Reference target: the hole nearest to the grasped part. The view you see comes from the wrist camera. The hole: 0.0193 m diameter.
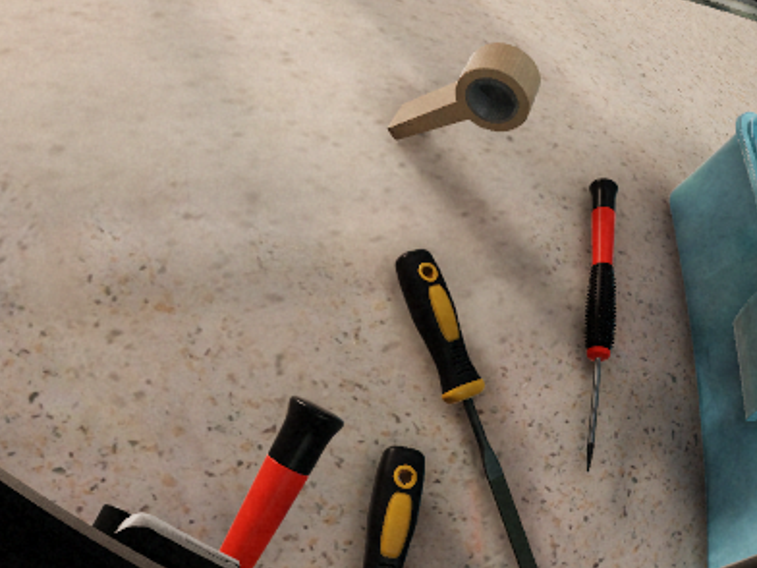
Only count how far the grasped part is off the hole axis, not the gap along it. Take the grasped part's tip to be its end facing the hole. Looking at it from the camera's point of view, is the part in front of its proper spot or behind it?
front
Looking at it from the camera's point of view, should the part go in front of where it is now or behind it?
behind
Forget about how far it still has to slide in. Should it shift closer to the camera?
No
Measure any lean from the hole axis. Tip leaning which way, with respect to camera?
Toward the camera.
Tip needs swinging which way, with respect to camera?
Away from the camera.
